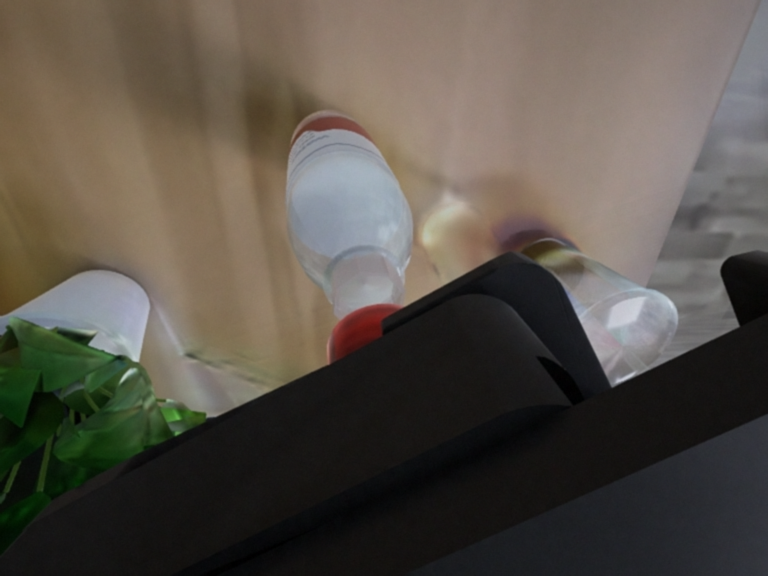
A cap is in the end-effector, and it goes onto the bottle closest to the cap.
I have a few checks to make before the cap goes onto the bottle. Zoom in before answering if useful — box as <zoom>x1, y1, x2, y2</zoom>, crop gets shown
<zoom>290, 230, 470, 410</zoom>
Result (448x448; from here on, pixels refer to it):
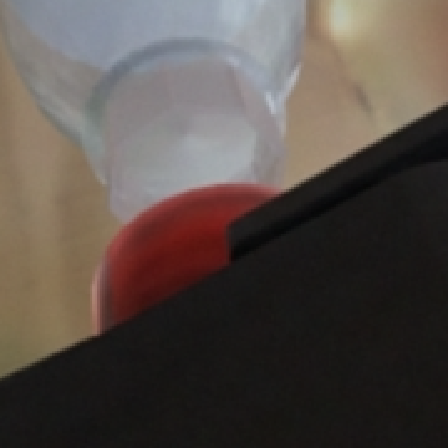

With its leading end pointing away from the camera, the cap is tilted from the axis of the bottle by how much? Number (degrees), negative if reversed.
0

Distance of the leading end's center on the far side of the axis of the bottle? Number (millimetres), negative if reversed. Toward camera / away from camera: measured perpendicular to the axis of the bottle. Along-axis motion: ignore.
-2

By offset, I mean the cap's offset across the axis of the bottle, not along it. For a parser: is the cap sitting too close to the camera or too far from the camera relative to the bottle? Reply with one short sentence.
It is too close to the camera.

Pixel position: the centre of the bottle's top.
(198, 182)

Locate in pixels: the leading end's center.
(225, 291)

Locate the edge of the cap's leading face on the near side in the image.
(198, 186)

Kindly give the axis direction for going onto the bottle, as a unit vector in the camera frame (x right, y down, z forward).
[-0.17, -0.52, 0.83]

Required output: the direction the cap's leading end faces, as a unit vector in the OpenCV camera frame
[-0.16, -0.53, 0.84]

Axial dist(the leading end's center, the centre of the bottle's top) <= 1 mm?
no

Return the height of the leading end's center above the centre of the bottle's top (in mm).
27

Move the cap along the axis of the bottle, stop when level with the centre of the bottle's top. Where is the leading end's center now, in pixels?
(194, 170)

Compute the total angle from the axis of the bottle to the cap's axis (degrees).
1
